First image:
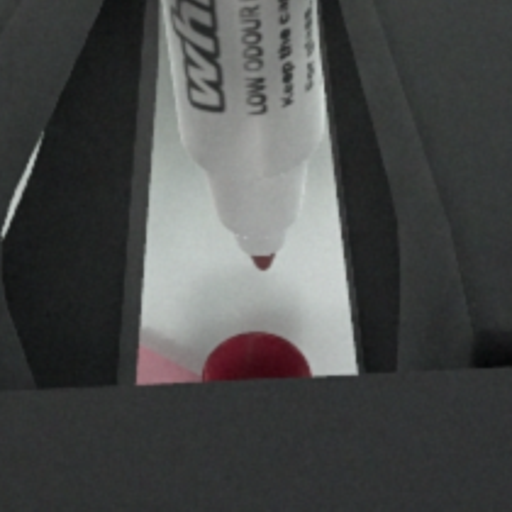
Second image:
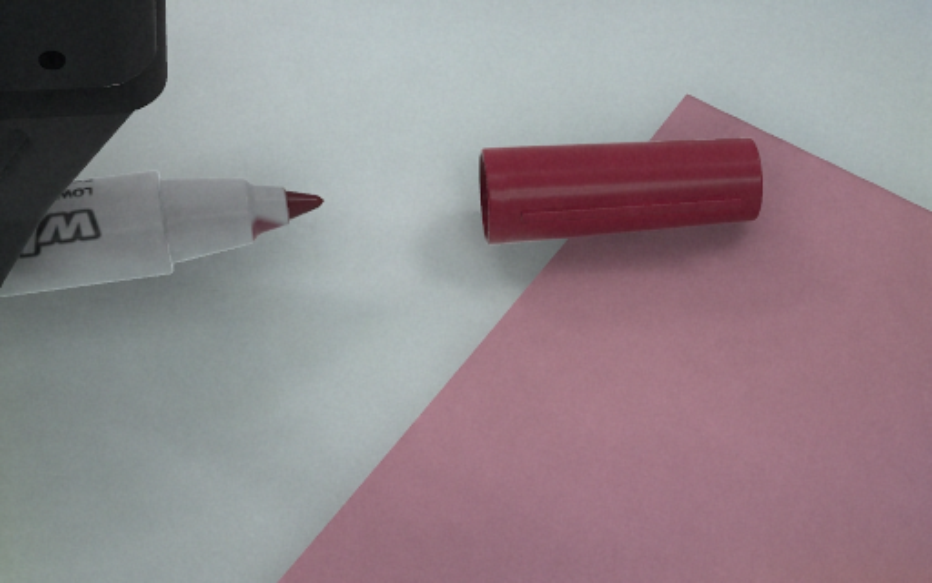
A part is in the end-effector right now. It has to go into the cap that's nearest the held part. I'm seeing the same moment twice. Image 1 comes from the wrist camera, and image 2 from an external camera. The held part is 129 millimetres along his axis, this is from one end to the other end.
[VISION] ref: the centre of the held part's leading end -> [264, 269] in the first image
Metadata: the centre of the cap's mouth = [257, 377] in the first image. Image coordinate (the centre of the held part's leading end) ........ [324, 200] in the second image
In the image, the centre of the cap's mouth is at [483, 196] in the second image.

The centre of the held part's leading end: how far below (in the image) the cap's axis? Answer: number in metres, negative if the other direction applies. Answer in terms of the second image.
-0.0010
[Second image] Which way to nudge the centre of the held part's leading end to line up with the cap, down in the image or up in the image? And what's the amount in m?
0.0010 m down
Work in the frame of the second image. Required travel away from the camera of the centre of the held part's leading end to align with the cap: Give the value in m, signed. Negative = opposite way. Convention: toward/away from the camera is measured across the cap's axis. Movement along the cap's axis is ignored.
+0.0018
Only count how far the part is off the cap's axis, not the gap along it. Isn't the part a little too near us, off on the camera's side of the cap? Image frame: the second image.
Yes
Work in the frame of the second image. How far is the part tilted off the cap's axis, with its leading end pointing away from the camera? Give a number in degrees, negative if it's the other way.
+5
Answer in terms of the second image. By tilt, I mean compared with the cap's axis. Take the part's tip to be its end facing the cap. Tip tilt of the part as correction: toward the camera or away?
As correction, the tip should be tilted 5° toward the camera.
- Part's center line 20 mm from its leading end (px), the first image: [255, 158]
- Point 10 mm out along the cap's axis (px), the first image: [260, 332]
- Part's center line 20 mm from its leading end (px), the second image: [198, 216]
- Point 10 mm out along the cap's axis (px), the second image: [421, 200]
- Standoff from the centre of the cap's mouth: 0.0255 m
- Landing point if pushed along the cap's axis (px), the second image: [484, 190]
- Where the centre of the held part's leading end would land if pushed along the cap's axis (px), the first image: [254, 390]
